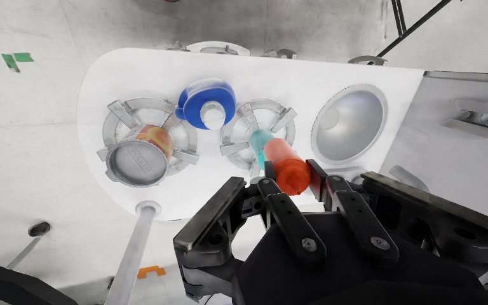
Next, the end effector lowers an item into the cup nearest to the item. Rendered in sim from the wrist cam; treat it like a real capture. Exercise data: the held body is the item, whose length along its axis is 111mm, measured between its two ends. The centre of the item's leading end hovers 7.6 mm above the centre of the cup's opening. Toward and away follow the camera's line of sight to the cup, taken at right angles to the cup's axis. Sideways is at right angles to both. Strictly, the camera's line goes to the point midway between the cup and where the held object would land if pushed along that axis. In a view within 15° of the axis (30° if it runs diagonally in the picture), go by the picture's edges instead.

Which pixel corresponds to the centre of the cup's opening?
(274, 158)

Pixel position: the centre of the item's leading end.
(276, 150)

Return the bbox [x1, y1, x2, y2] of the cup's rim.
[258, 143, 289, 171]

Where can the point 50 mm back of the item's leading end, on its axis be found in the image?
(283, 163)

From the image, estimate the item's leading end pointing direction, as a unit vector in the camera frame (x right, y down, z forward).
[0.02, -0.28, 0.96]

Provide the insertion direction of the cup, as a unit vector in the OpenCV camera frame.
[-0.21, -0.45, 0.87]

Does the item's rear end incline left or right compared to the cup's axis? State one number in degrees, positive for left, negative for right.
4

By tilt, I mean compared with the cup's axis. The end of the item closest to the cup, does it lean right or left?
It leans right.

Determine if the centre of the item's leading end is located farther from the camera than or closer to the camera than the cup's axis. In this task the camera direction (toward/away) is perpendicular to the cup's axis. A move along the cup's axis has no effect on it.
Closer

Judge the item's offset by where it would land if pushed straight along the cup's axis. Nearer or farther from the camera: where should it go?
farther

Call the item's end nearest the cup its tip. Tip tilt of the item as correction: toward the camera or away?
As correction, the tip should be tilted 17° toward the camera.

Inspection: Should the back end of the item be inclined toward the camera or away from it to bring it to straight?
The back end should be inclined 17° away from the camera.
